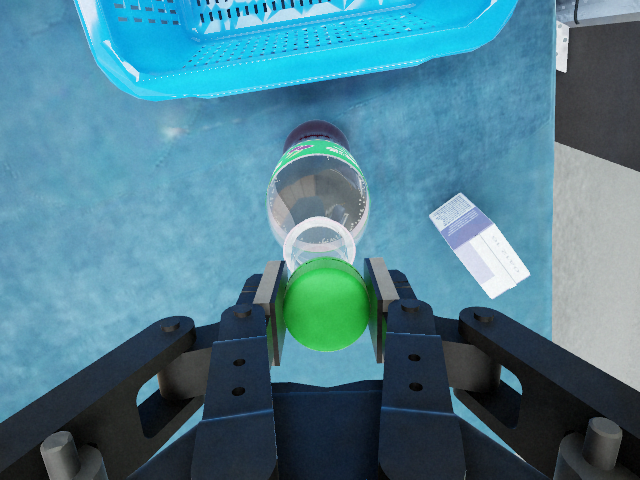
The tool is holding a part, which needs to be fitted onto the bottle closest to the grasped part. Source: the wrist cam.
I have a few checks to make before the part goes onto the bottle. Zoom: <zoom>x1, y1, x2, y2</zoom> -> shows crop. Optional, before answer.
<zoom>240, 190, 410, 360</zoom>
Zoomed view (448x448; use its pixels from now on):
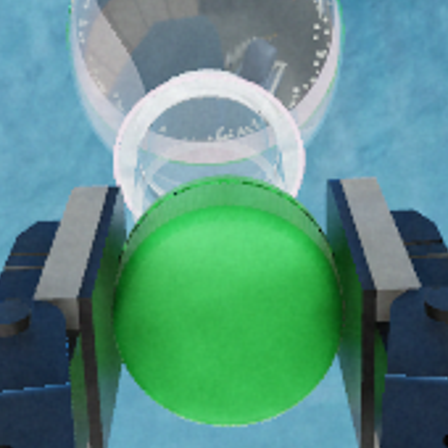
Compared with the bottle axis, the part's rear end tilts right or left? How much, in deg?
0°
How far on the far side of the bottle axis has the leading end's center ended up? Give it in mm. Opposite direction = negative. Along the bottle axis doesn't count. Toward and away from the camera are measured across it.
-0.1
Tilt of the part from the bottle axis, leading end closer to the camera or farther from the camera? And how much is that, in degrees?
13° farther
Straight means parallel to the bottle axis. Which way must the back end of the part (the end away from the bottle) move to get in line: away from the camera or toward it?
Away from the camera
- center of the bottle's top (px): (210, 209)
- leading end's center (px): (226, 279)
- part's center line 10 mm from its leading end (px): (227, 304)
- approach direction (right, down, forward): [-0.01, -0.41, 0.91]
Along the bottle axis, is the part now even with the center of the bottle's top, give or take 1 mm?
no
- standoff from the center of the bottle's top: 21.4 mm
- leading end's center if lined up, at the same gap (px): (211, 281)
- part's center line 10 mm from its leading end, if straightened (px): (228, 320)
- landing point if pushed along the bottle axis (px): (223, 208)
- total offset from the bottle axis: 2.1 mm
